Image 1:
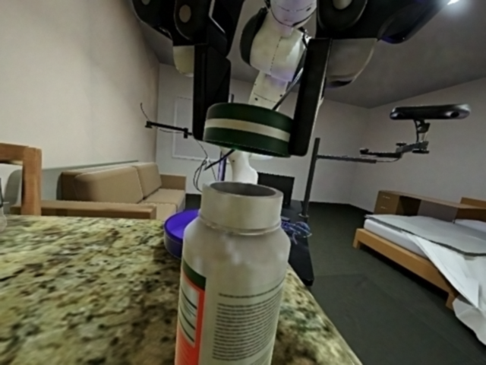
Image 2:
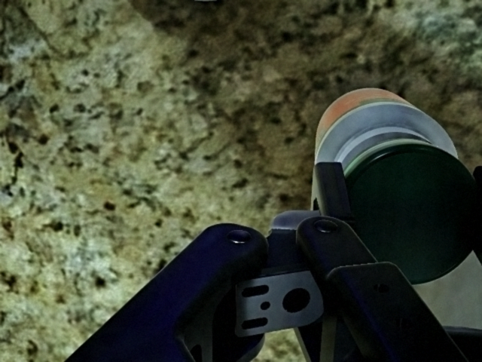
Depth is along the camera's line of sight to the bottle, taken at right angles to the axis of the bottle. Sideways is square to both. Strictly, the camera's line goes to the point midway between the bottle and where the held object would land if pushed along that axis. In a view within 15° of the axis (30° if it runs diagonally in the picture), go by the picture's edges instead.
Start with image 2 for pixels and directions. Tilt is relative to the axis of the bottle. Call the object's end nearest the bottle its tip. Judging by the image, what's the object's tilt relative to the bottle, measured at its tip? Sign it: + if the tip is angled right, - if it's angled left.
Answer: -4°
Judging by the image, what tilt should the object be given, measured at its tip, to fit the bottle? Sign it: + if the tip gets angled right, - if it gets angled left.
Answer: 4°
